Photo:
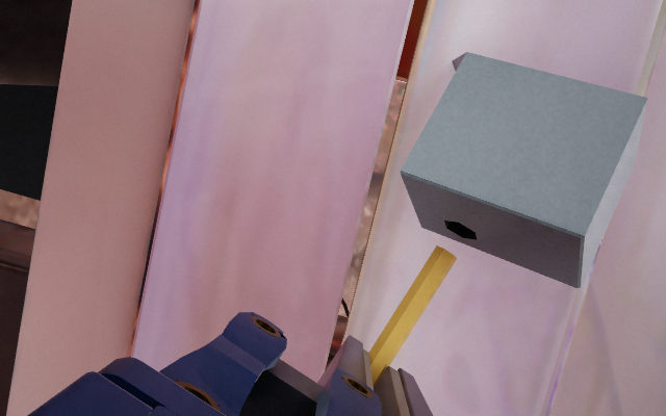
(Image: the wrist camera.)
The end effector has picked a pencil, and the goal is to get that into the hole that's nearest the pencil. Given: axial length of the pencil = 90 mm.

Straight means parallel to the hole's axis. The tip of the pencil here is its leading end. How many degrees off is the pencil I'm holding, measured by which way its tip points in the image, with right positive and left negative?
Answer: 5°
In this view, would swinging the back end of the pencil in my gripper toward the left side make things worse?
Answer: Yes
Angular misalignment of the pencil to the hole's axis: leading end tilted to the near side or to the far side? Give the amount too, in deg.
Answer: near side, 11°
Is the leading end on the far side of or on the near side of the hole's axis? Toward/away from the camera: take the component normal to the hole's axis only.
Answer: far side
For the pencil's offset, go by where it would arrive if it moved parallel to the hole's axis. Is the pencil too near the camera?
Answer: No
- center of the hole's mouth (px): (460, 230)
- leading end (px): (446, 251)
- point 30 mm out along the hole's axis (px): (408, 331)
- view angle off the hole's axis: 70°
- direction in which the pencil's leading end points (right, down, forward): [0.54, -0.84, 0.08]
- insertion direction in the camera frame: [0.49, -0.83, 0.28]
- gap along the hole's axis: 6.1 mm
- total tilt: 12°
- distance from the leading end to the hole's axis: 2.7 mm
